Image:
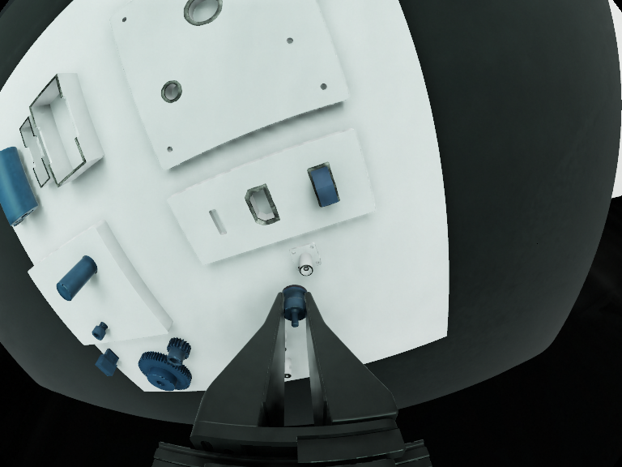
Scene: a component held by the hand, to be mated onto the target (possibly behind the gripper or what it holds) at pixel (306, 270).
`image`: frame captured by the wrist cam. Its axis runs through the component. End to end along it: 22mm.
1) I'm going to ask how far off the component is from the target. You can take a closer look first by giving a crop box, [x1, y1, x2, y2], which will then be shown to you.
[240, 230, 350, 340]
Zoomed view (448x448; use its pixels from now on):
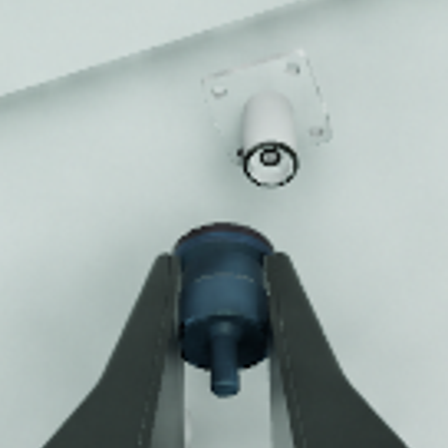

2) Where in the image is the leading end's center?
(223, 256)

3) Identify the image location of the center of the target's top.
(271, 166)

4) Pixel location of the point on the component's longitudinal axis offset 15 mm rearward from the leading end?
(224, 346)

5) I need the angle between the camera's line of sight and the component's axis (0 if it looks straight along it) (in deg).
49

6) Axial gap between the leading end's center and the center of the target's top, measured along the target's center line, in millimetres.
19.7 mm

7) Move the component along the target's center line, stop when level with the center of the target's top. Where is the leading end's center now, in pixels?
(224, 170)

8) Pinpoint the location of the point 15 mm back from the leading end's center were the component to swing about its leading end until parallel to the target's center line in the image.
(222, 334)

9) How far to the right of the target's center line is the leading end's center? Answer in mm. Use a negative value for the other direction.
-7.0

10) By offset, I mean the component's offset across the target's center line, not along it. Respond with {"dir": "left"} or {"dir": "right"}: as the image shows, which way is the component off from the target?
{"dir": "left"}

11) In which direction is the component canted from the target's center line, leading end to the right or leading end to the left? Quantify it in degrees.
1 deg left

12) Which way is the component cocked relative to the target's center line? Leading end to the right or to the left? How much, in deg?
1 deg left

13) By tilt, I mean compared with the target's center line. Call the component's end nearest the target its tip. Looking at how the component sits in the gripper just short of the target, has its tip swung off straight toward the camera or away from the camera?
Its tip has swung 9° toward the camera.

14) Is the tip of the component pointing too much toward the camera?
Yes

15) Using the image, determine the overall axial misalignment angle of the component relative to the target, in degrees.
9
